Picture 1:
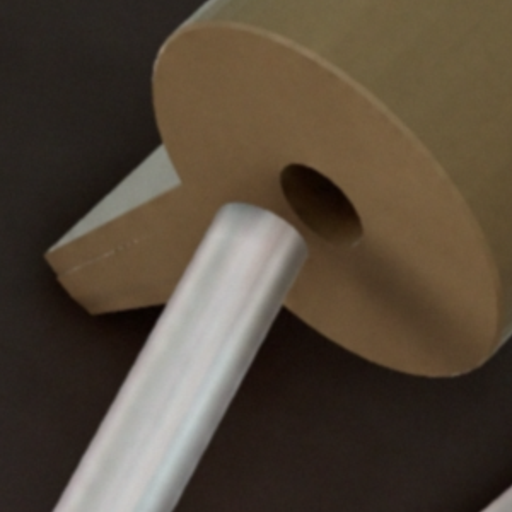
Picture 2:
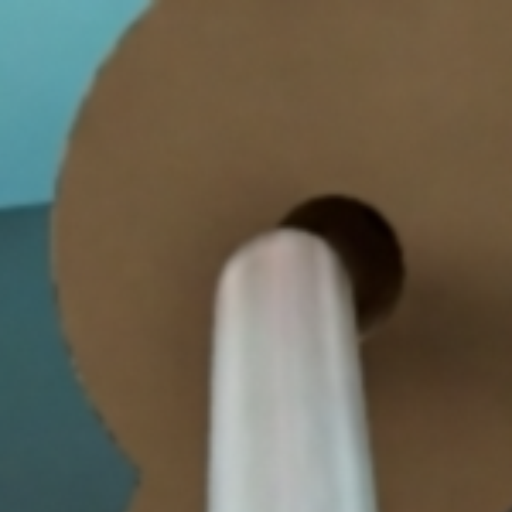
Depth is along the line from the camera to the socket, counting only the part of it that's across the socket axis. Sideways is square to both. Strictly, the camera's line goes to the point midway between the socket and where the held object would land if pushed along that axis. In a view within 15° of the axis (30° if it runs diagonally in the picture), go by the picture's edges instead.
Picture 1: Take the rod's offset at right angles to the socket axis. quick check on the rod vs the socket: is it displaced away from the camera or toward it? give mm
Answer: away from the camera, 1.3 mm

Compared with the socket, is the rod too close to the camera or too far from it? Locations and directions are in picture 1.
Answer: Too far

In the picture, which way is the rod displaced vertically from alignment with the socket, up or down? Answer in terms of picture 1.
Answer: Up

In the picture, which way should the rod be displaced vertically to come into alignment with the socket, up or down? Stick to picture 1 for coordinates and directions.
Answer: Down

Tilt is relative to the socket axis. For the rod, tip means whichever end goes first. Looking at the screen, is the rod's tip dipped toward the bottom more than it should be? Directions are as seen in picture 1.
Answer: No

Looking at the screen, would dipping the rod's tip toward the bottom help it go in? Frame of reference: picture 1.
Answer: Yes
